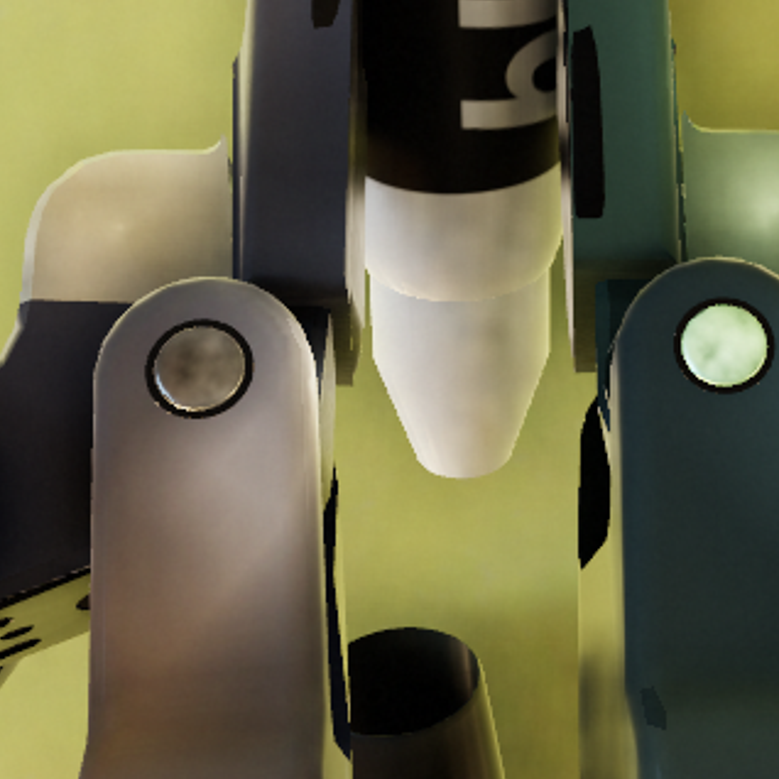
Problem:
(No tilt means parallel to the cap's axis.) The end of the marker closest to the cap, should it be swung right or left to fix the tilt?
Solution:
It should be swung right.

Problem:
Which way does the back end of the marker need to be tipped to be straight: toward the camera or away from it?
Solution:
The back end needs to be tipped away from the camera.

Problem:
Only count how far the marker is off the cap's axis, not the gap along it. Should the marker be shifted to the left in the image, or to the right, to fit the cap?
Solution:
It should be shifted to the left.

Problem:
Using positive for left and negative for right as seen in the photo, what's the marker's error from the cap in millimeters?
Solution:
-8 mm
